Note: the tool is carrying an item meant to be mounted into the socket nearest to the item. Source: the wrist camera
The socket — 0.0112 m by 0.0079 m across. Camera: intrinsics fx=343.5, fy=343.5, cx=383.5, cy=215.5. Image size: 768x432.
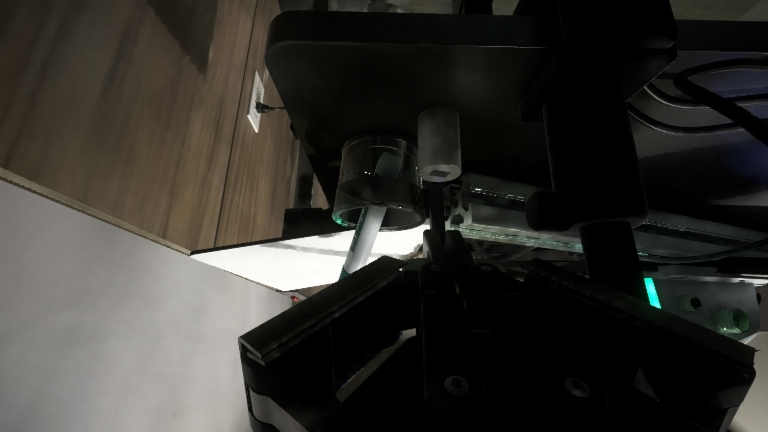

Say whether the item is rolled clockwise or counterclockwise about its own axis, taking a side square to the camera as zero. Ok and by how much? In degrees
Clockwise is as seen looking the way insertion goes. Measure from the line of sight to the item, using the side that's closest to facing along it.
Can't tell exactly from this view: probably between 32° clockwise and 4° counterclockwise. I'd look again from closer, or from another side.
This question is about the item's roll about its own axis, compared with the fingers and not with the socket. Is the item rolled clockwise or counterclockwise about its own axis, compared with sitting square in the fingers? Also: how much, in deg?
Hard to tell from this view: probably between 16° clockwise and 20° counterclockwise. I'd look again from closer, or from another side.
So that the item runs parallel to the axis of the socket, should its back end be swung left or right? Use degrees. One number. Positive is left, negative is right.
2
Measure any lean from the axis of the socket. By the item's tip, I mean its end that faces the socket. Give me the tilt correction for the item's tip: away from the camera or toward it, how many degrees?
Toward the camera, 13°
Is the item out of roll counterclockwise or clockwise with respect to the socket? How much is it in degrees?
Can't tell exactly from this view: somewhere between 12° clockwise and 24° counterclockwise. A closer look or another angle would help.
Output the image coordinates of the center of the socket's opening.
[439, 173]
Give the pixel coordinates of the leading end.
[435, 187]
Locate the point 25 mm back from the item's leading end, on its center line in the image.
[437, 225]
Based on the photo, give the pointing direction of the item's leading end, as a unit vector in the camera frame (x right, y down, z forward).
[0.03, -0.86, 0.50]
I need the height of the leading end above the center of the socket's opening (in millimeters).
8.3 mm
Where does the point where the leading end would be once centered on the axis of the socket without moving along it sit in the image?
[439, 187]
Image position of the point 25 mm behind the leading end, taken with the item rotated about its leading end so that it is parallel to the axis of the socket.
[435, 229]
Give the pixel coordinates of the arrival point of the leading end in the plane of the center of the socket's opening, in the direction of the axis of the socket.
[434, 174]
